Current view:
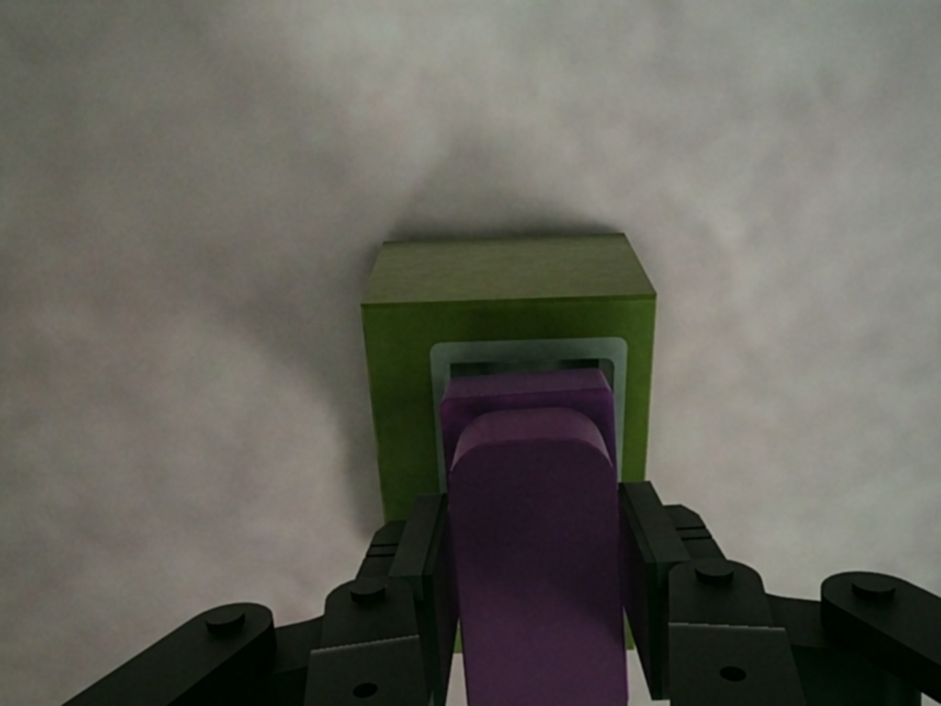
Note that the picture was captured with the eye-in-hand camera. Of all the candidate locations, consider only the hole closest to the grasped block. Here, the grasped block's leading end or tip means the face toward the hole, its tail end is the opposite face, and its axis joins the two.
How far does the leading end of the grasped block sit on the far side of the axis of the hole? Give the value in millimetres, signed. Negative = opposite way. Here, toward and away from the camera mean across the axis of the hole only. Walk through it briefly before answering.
Leading end at (535, 520), hole at (530, 496)
Gap along the axis ≈ 11.5 mm
Pushed straight in, it lands at (531, 488)
Its miss has a component of 8.0 px toward the camera
Scale that way ≈ 3.77 px/mm
Offset = 8.0 / 3.77 = 2.1 mm
=> -2.1

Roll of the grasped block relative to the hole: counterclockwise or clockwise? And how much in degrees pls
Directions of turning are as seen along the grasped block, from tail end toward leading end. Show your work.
Across its leading end, its midline runs from (460, 524) to (610, 516)
Matched to the hole, that would run from (460, 521) to (610, 520)
So it's rolled about 3° counterclockwise
=> 3 deg counterclockwise

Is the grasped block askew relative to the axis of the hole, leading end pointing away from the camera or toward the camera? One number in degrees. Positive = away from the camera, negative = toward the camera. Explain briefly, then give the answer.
Leading end at (535, 520)
30 mm back along its center line: (539, 590)
If it were straight, that would be at (545, 629)
The difference has a component of 34.5 px toward the camera
At about 4.48 px/mm, that's 34.5 / 4.48 = 7.7 mm
Its tail end leans asin(7.7 / 30) = 15° that way, so its leading end points away from the camera
=> 15

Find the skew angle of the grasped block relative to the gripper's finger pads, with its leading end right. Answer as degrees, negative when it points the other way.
0
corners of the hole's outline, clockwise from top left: (442, 363), (614, 357), (604, 610), (458, 613)
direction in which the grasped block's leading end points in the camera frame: [0.06, -0.19, 0.98]
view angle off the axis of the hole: 36 deg
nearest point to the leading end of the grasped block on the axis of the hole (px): (532, 529)
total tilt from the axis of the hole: 15 deg
